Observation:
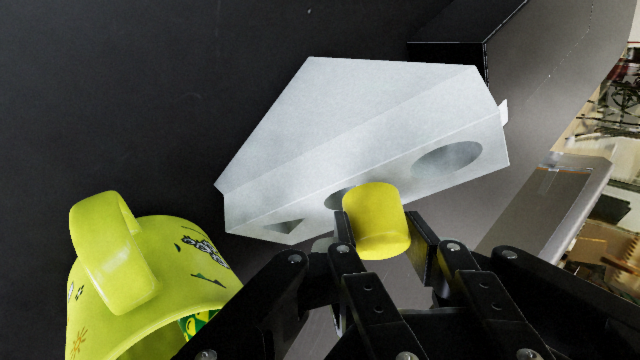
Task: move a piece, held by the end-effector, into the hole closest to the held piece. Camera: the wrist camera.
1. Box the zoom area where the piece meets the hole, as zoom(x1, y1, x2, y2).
zoom(290, 130, 440, 280)
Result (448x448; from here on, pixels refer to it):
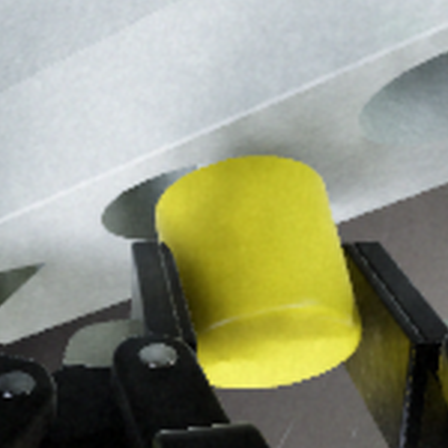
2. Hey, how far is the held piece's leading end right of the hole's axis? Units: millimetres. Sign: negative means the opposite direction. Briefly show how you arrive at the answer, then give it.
Leading end at [239, 205], hole at [192, 203]
Gap along the axis ≈ 4.0 mm
Pushed straight in, it lands at [234, 185]
Its miss has a component of 45.4 px right
Scale that way ≈ 5.36 px/mm
Offset = 45.4 / 5.36 = 8.5 mm
So: 8.5
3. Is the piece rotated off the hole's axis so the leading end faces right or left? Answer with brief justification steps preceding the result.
Leading end at [239, 205]
20 mm back along its center line: [259, 303]
If it were straight, that would be at [268, 309]
The difference has a component of 7.0 px left
At about 5.86 px/mm, that's 7.0 / 5.86 = 1.2 mm
Its back end leans asin(1.2 / 20) = 3° that way, so its leading end points right
So: right
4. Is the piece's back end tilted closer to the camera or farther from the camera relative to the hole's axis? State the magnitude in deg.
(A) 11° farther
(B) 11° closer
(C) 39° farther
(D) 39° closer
B
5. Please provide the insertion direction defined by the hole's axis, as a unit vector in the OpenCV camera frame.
[-0.17, -0.88, 0.44]
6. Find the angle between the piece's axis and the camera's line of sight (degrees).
58°
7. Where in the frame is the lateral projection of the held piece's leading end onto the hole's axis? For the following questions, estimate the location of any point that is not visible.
[197, 223]
